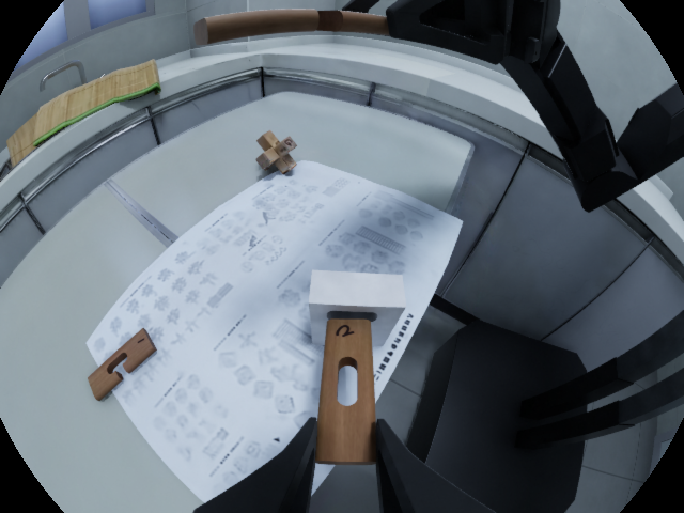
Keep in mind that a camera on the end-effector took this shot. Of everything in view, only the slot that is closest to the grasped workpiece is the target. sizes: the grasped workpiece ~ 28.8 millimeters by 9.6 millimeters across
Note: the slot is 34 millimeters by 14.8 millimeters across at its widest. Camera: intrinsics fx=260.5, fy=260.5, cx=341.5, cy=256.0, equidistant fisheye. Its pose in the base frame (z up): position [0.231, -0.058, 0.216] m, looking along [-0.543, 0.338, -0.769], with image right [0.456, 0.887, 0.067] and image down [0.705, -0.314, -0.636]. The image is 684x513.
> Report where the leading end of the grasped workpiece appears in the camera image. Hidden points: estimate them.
[348, 324]

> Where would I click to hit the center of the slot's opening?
[352, 316]

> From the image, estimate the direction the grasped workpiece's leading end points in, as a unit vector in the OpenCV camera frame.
[0.03, -0.56, 0.83]

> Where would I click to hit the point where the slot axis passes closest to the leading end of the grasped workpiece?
[352, 324]

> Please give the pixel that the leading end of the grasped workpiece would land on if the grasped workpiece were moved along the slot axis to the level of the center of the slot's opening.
[348, 316]

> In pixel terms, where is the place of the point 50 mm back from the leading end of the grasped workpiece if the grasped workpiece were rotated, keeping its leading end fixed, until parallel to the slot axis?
[347, 400]

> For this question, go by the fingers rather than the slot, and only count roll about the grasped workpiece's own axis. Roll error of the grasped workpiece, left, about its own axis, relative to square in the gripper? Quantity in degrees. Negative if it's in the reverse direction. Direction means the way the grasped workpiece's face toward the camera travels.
1

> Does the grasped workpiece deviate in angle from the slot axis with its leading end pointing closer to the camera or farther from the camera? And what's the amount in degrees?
farther, 16°

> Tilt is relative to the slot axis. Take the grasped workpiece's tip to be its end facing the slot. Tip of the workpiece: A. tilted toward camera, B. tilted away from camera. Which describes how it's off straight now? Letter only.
B

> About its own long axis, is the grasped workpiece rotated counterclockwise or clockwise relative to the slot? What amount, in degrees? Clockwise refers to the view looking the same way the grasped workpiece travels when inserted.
counterclockwise, 5°

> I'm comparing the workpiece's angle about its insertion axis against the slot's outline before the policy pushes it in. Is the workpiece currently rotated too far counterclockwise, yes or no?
Yes.

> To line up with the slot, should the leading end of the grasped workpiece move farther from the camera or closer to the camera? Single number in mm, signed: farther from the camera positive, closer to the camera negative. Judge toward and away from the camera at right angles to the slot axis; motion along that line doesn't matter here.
0

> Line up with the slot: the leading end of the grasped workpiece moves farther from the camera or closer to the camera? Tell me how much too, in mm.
0 mm

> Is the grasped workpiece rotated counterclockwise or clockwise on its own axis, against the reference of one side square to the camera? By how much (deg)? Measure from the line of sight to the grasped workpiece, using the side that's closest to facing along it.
counterclockwise, 1°

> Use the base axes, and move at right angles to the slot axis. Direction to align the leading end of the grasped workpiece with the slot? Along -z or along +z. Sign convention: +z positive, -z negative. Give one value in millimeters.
0

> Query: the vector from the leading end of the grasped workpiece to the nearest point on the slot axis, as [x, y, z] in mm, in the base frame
[1.0, 1.9, -0.1]

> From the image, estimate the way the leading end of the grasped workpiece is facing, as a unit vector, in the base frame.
[-0.83, 0.48, -0.28]

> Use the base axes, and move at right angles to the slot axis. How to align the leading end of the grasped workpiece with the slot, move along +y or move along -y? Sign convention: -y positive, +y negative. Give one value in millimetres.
-2

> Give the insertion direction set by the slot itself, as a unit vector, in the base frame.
[-0.88, 0.48, 0.00]
